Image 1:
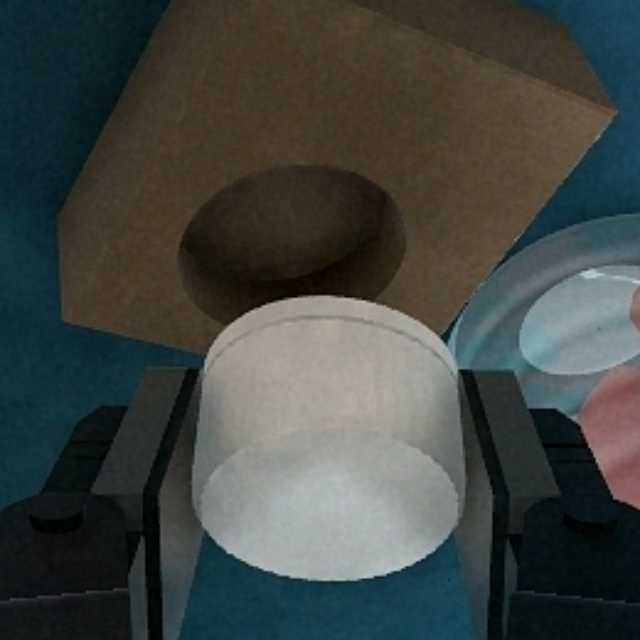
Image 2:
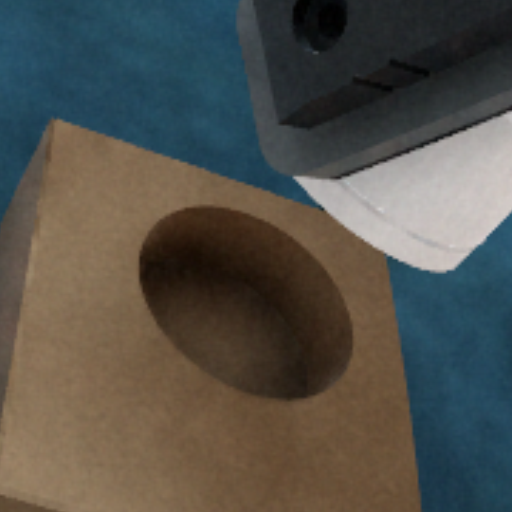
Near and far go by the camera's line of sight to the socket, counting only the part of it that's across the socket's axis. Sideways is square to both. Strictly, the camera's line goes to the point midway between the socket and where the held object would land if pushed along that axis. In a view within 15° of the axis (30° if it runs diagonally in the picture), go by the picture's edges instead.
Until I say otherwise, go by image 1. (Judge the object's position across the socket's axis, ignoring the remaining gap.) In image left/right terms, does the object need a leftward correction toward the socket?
Yes

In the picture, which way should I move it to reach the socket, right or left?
left

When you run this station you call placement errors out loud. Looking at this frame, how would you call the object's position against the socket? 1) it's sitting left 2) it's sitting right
2

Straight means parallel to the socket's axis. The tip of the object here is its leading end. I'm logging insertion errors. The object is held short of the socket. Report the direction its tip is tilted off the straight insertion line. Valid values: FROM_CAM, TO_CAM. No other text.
FROM_CAM

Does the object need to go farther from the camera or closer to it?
Farther from the camera, by 2 mm.

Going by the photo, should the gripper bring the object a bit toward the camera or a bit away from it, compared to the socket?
A bit away from the camera, 2 mm.

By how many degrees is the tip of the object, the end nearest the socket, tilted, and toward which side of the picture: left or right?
11° to the right
